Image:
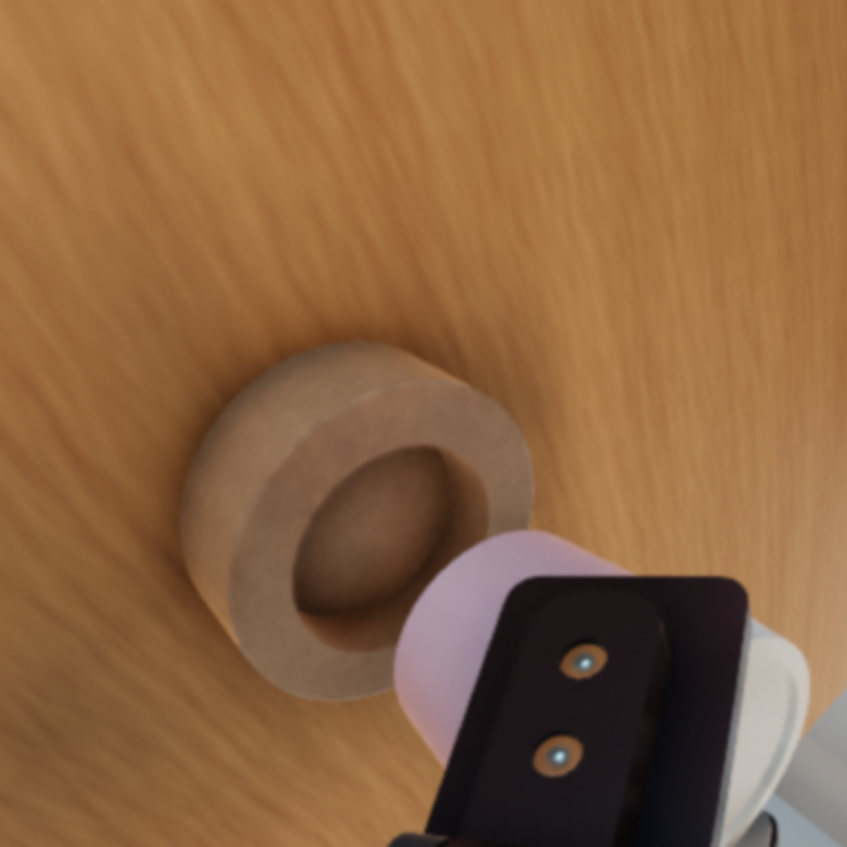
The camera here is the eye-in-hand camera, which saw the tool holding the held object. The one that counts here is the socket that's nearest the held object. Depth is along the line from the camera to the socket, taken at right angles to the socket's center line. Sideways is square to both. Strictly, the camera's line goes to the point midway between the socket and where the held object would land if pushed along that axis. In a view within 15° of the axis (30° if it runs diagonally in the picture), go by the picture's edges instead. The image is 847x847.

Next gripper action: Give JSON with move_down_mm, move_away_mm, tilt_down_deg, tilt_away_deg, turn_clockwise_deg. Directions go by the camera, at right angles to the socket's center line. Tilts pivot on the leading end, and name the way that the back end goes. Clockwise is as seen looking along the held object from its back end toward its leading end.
{"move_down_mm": 0.3, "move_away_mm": -2.4, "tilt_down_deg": 0, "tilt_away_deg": 6, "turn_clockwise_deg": 0}

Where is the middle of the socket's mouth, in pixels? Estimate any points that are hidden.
(396, 553)

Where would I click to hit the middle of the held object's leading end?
(498, 639)

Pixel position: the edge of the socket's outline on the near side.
(327, 494)

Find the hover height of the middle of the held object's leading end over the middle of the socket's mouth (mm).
32 mm

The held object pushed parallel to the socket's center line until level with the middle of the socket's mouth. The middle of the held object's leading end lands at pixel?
(403, 558)

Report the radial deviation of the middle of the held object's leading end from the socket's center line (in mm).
2 mm
